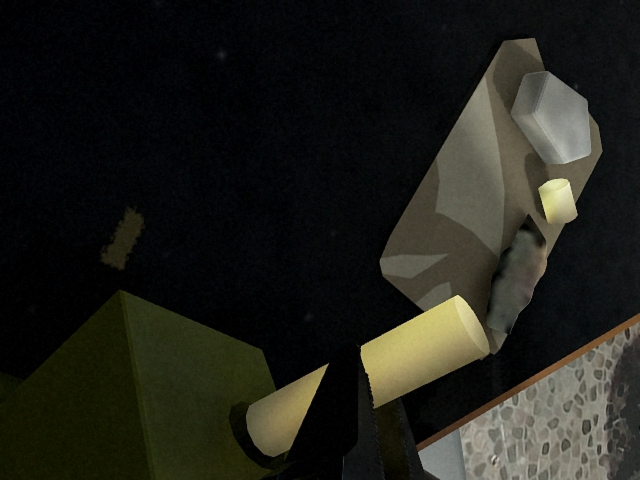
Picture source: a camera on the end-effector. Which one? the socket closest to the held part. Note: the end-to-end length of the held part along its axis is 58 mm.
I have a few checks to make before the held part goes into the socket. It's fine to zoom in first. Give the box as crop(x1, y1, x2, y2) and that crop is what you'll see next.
crop(220, 220, 480, 480)
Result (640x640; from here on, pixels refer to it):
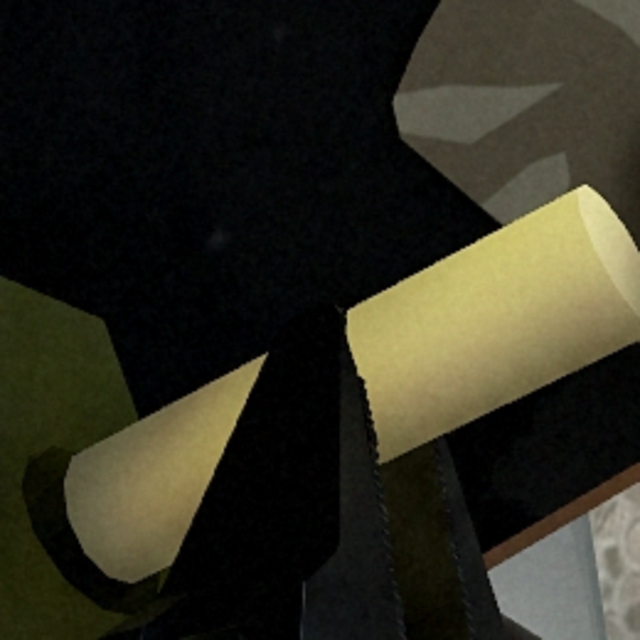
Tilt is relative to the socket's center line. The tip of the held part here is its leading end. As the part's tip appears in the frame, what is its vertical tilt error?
Tip tilted up
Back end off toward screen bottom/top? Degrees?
Toward screen bottom, 9.9°
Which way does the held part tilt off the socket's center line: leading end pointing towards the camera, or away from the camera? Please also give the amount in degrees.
Away, 5.7°
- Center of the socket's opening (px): (92, 528)
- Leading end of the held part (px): (111, 513)
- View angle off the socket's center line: 59.9°
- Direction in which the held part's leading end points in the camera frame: [-0.79, 0.49, 0.37]
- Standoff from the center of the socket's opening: 2.8 mm
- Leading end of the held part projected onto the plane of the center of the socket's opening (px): (91, 529)
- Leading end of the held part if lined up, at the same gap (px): (112, 512)
